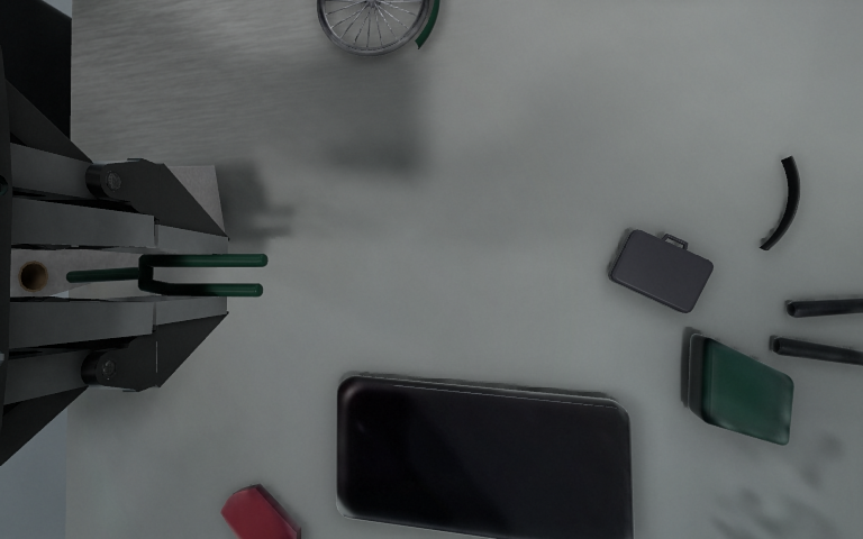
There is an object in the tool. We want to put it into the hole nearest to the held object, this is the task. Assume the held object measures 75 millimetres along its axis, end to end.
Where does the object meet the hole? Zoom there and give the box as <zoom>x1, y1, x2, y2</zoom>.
<zoom>0, 180, 190, 370</zoom>
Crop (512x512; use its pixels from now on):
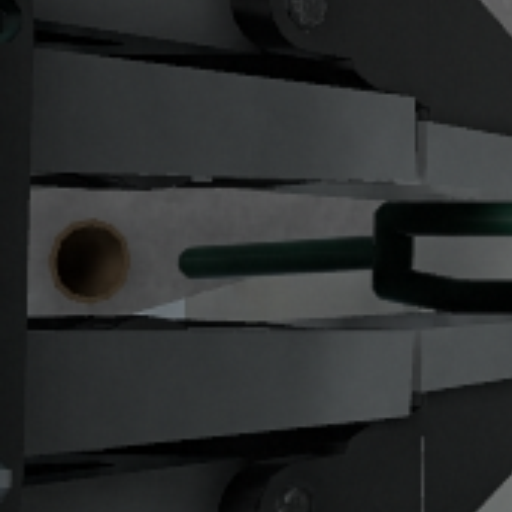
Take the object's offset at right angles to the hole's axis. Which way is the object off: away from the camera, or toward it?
away
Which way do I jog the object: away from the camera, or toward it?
toward
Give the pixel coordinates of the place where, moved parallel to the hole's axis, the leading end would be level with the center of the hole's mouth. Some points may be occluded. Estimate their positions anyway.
[103, 263]
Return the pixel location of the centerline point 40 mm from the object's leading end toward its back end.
[459, 260]
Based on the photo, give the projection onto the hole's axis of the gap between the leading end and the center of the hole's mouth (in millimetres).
13.1 mm
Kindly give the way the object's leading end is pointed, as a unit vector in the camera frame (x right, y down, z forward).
[-0.99, 0.01, 0.16]
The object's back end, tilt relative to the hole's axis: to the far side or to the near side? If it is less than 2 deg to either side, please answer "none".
none
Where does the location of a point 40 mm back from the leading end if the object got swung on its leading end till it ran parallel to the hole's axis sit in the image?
[464, 259]
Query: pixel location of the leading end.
[189, 262]
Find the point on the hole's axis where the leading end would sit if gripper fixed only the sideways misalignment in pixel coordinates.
[177, 260]
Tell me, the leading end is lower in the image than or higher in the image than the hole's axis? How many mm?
Lower, 0.3 mm
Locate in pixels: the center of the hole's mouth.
[91, 261]
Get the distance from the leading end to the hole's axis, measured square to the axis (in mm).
1.6 mm
